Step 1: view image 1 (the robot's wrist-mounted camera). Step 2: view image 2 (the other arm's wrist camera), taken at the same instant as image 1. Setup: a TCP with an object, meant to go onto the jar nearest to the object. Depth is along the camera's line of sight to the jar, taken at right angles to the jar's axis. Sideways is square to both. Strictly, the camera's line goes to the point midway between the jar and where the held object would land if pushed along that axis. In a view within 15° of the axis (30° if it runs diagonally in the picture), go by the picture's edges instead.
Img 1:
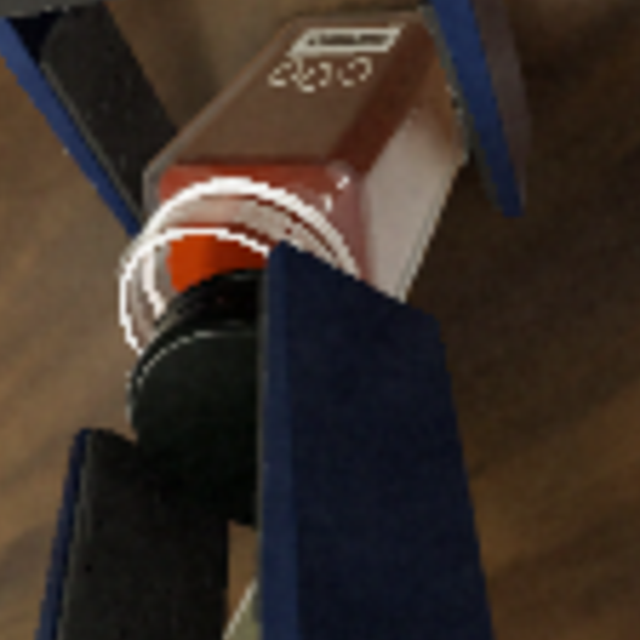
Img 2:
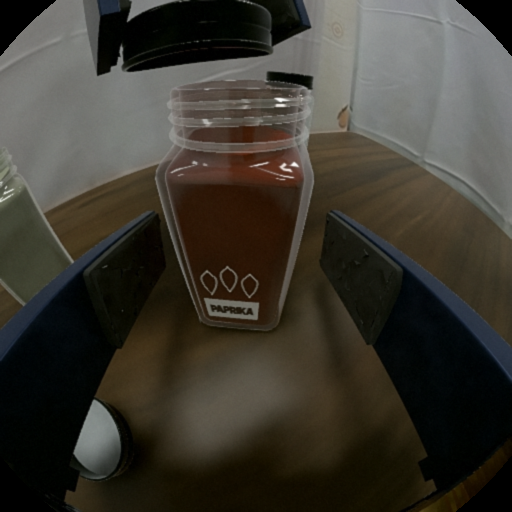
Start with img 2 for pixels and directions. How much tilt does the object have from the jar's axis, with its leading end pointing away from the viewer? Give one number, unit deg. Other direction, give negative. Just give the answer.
-2
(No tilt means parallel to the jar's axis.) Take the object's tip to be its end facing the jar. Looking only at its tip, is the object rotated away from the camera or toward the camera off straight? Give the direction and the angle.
Toward the camera, 2°
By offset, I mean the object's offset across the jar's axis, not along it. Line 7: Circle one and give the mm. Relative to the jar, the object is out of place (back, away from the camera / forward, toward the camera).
Back, away from the camera, 7.0 mm
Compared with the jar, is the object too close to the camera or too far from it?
Too far
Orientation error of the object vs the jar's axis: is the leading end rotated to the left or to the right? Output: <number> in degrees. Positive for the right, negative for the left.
2
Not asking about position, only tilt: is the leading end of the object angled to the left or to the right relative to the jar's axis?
right
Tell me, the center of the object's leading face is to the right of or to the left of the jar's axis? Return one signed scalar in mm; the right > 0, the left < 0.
-11.1
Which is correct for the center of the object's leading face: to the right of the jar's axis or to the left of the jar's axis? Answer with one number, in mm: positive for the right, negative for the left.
-11.1
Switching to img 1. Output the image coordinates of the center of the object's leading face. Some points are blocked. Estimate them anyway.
(282, 382)
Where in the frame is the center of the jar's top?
(220, 324)
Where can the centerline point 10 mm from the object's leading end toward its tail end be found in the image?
(262, 424)
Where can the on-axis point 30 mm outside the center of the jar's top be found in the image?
(139, 439)
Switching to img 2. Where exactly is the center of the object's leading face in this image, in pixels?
(197, 57)
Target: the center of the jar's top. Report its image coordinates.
(239, 82)
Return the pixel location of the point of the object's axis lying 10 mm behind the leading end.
(195, 26)
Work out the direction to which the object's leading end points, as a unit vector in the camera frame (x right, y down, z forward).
[0.00, 0.69, 0.72]
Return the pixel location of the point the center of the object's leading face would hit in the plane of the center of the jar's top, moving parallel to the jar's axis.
(198, 83)
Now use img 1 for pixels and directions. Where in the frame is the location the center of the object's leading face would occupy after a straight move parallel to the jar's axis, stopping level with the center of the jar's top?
(298, 353)
